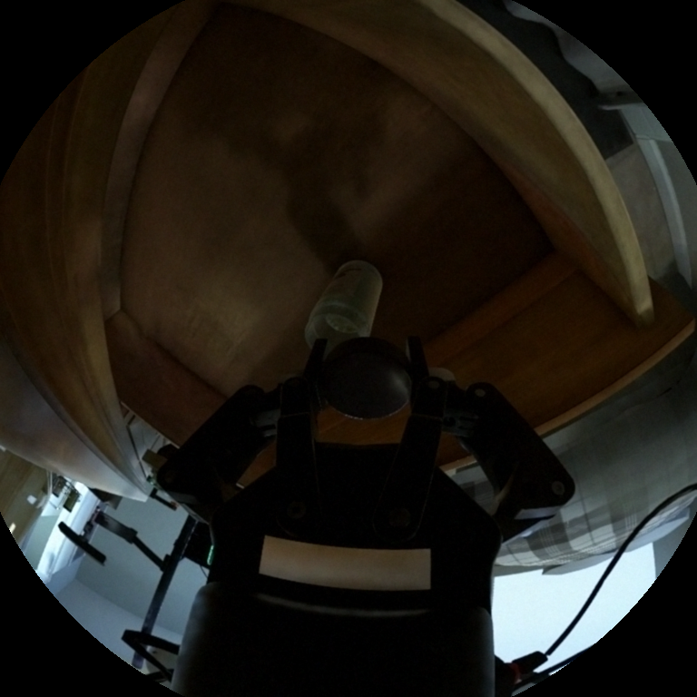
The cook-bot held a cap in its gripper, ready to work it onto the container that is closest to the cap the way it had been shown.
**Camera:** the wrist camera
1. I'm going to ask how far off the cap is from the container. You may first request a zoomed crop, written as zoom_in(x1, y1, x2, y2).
zoom_in(290, 230, 520, 460)
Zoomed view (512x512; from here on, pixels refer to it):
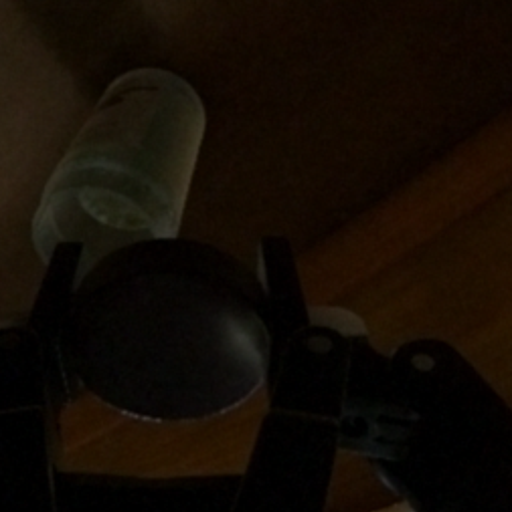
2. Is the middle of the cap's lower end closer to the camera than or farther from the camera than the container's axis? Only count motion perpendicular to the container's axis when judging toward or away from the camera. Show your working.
Leading end at x=171, y=319, container at x=96, y=245
Gap along the axis ≈ 32.7 mm
Pushed straight on, it lands at x=190, y=233
Its miss has a component of 39.8 px closer to the camera
Scale that way ≈ 2.85 px/mm
Offset = 39.8 / 2.85 = 14.0 mm
Answer: closer
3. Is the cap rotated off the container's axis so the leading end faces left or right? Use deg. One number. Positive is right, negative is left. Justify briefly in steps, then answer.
Leading end at x=171, y=319
10 mm back along its center line: x=169, y=350
If it were straight, that would be at x=163, y=351
The difference has a component of 4.5 px right
At about 4.7 px/mm, that's 4.5 / 4.7 = 1.0 mm
Its tail end leans asin(1.0 / 10) = 6° that way, so its leading end points left
Answer: -6
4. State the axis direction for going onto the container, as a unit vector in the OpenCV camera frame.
[0.21, -0.63, 0.75]
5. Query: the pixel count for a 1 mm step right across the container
3.6
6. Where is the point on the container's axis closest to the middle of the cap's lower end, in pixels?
x=62, y=327
